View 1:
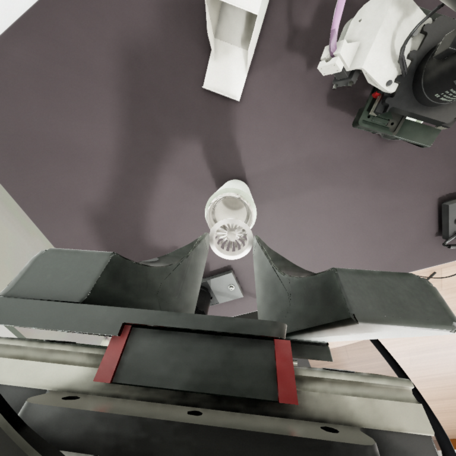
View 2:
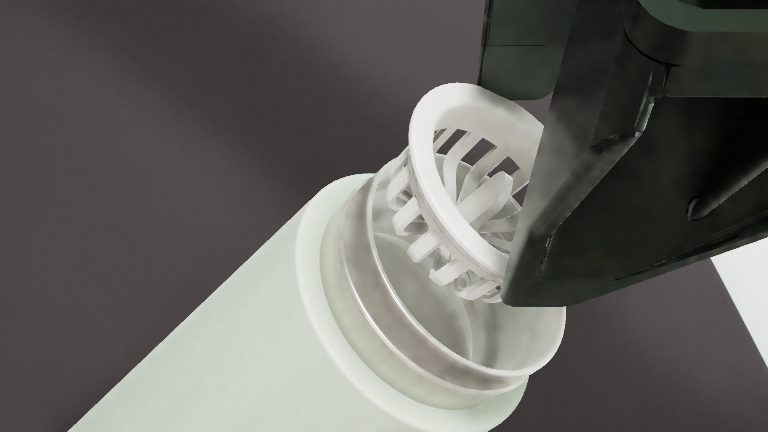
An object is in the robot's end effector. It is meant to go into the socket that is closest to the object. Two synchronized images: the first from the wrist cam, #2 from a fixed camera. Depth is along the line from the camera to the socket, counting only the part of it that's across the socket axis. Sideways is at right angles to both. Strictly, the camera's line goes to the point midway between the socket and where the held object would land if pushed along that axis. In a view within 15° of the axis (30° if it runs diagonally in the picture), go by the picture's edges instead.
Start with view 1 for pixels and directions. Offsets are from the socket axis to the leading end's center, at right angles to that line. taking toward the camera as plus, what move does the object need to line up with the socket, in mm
+12 mm
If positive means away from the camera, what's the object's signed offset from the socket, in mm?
+12 mm
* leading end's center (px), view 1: (231, 233)
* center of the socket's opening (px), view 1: (229, 218)
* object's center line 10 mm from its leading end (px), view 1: (231, 237)
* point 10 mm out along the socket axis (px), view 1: (228, 221)
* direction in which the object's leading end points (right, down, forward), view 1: [0.08, -0.35, 0.93]
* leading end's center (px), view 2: (450, 230)
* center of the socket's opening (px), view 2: (471, 258)
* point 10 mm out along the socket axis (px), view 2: (504, 233)
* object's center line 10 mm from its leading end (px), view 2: (484, 202)
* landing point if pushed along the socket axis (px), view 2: (419, 254)
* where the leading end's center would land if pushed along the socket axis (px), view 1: (232, 230)
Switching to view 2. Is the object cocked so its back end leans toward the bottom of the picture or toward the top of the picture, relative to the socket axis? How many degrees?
0°
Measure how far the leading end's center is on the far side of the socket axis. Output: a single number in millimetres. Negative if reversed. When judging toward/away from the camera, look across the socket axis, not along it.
-12
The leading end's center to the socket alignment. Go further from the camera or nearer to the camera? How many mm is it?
12 mm further
